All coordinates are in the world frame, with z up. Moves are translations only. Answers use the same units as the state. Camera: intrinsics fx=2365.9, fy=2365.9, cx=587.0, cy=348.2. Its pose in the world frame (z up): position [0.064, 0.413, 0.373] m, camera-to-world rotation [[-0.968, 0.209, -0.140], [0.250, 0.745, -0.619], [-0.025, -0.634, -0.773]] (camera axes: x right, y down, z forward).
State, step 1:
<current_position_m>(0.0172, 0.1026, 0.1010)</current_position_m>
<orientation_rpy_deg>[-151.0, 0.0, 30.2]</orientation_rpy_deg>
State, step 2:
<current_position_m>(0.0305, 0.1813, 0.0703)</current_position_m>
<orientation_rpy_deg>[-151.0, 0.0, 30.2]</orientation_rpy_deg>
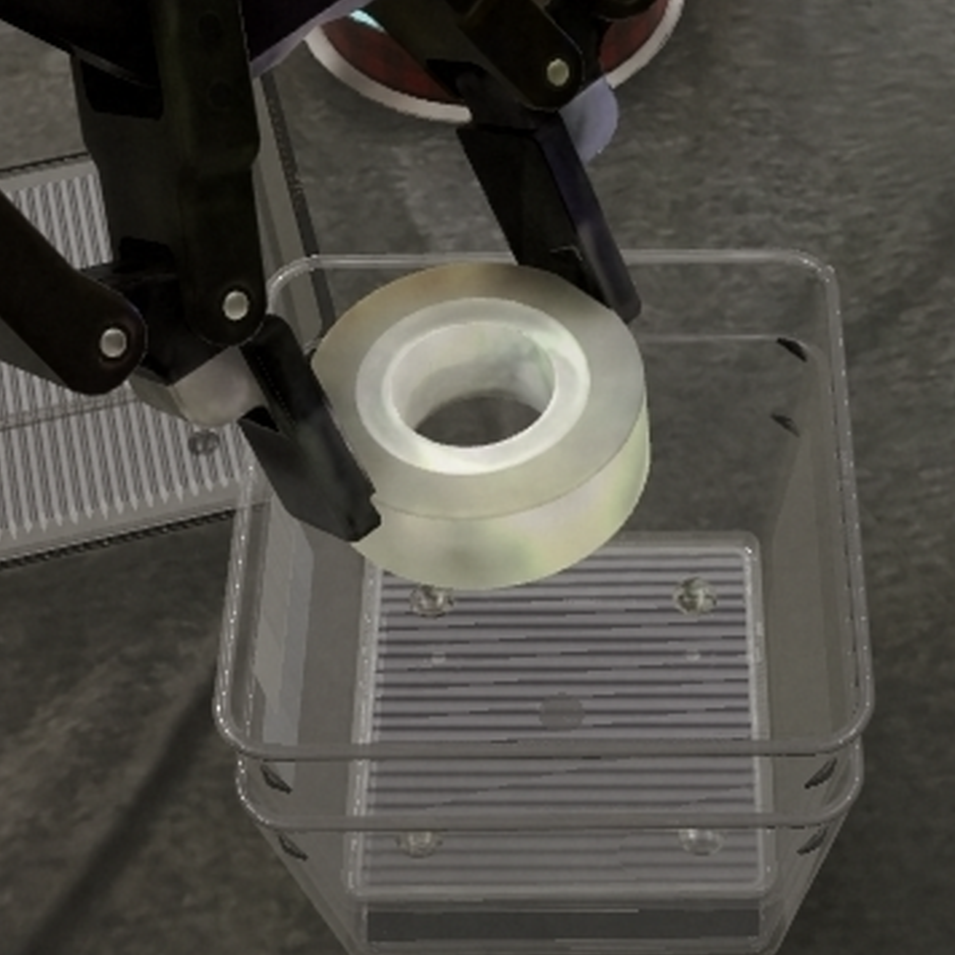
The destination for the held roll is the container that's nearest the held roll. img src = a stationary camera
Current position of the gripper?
(0.0305, 0.1813, 0.0703)

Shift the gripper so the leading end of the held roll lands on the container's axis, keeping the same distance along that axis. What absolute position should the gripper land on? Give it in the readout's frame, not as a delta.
(0.0217, 0.1871, 0.0703)
